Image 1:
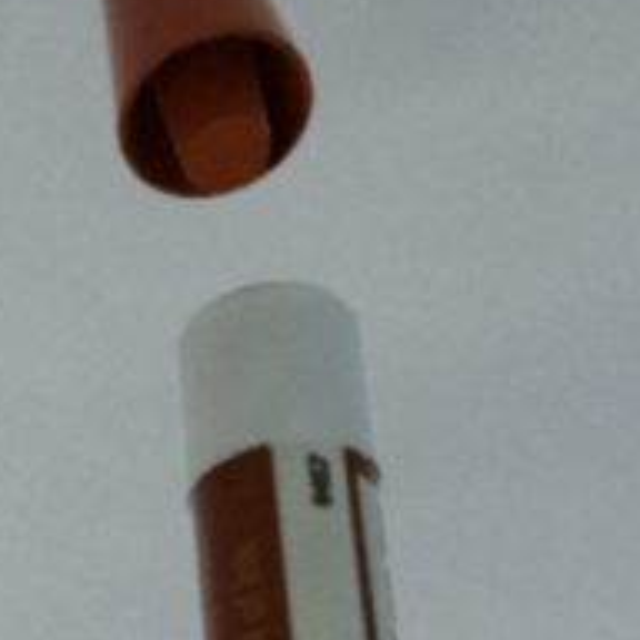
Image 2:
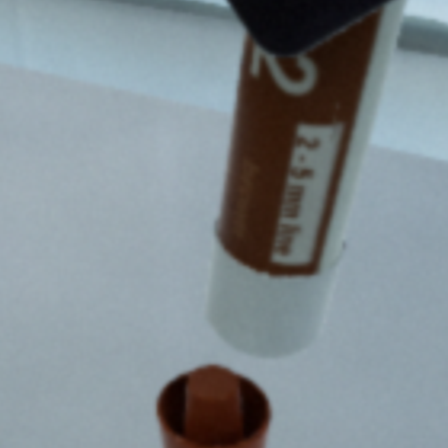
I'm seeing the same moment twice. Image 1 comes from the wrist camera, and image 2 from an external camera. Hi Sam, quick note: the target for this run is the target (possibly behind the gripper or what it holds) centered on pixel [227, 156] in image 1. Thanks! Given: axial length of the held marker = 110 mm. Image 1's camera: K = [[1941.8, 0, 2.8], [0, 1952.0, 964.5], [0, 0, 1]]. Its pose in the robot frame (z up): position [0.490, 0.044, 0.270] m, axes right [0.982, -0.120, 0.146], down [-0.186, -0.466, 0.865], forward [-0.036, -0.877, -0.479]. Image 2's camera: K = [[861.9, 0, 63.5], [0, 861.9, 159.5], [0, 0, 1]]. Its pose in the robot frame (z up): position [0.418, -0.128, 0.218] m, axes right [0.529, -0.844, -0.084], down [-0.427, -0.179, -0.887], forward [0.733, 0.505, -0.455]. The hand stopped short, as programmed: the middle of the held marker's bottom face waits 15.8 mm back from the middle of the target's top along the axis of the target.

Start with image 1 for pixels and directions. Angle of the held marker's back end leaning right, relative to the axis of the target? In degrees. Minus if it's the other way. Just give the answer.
-9

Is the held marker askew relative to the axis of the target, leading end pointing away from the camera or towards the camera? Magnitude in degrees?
8° towards

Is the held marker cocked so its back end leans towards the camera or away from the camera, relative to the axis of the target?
away

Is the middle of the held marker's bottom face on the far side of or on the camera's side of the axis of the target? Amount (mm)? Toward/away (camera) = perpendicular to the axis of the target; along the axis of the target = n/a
8 mm to the far side

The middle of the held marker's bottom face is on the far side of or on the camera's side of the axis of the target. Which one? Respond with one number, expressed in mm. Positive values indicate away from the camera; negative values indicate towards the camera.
8
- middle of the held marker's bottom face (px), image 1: (266, 338)
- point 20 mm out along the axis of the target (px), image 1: (272, 306)
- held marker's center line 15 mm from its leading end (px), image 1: (281, 477)
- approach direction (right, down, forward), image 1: [-0.15, -0.87, 0.48]
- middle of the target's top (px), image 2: (213, 381)
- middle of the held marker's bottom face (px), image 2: (262, 315)
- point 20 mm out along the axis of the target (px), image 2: (212, 280)
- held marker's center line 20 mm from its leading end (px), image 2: (281, 215)
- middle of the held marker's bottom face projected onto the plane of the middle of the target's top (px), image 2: (260, 395)
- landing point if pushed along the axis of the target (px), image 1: (232, 223)

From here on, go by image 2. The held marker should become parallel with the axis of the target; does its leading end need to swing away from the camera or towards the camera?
towards

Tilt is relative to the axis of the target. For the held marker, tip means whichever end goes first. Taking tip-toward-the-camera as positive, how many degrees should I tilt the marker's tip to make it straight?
10 degrees
